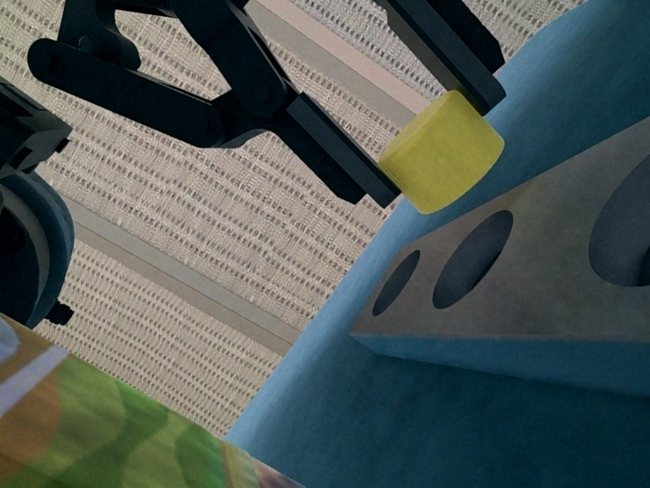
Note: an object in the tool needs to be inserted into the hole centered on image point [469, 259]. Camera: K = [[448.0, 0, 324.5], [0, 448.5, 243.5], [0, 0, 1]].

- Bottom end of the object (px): x=460, y=177
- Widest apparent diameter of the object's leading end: 111 px
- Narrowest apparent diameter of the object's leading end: 29 px
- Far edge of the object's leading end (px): x=447, y=170
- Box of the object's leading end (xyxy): [419, 138, 505, 215]
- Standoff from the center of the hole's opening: 12.1 mm
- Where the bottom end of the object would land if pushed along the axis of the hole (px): x=493, y=201
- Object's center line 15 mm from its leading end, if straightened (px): x=417, y=146
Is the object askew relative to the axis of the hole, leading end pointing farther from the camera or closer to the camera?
Farther
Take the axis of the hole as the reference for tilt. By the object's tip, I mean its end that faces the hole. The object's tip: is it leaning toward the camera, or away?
away
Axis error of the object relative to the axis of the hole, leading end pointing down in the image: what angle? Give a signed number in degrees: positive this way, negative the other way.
+10
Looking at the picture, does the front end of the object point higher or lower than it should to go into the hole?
lower
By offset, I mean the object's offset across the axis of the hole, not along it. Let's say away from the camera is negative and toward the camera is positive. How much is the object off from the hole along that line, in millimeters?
-15.7 mm
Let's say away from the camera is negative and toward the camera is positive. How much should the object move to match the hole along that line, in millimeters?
+15.7 mm
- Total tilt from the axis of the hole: 12°
